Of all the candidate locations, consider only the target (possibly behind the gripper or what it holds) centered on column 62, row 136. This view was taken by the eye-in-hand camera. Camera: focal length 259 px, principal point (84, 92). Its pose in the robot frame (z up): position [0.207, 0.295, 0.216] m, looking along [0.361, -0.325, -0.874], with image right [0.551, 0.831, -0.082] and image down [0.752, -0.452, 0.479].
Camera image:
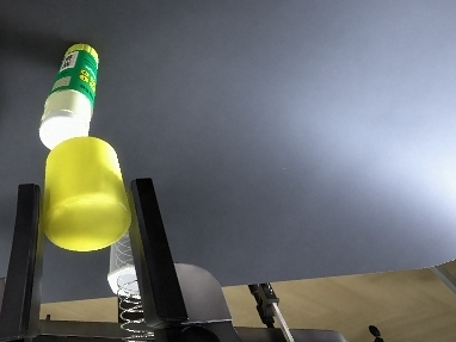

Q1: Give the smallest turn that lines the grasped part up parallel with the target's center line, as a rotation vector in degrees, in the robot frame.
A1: [7, -5, 0]
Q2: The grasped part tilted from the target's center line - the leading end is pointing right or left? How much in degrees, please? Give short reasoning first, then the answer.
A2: Leading end at (82, 164)
20 mm back along its center line: (85, 203)
If it were straight, that would be at (77, 203)
The difference has a component of 8.4 px right
At about 2.73 px/mm, that's 8.4 / 2.73 = 3.1 mm
Its rear end leans asin(3.1 / 20) = 9° that way, so its leading end points left
So: 9° left
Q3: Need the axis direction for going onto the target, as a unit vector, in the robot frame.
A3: [0.00, 0.00, -1.00]
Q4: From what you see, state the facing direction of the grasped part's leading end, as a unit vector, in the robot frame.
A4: [-0.09, -0.13, -0.99]
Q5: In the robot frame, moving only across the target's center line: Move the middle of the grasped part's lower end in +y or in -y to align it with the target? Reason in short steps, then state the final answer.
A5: Move right ≈ -11.8 mm, along [0.69, 0.73, 0.00]
Move away from the camera ≈ 6.3 mm, along [0.73, -0.69, 0.00]
y: -11.8 × 0.73 + 6.3 × -0.69 = -13.0 mm
So: -y
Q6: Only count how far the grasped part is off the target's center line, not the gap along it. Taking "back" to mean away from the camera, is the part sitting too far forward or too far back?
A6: too far forward
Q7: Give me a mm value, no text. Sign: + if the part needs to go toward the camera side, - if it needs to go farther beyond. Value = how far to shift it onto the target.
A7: -6.3
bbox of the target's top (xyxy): [38, 116, 85, 154]
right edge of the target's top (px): (85, 140)
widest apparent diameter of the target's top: 47 px
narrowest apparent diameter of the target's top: 37 px
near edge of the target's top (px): (65, 116)
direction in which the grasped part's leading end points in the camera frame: [-0.07, -0.49, 0.87]
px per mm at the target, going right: 1.9
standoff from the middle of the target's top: 23.8 mm
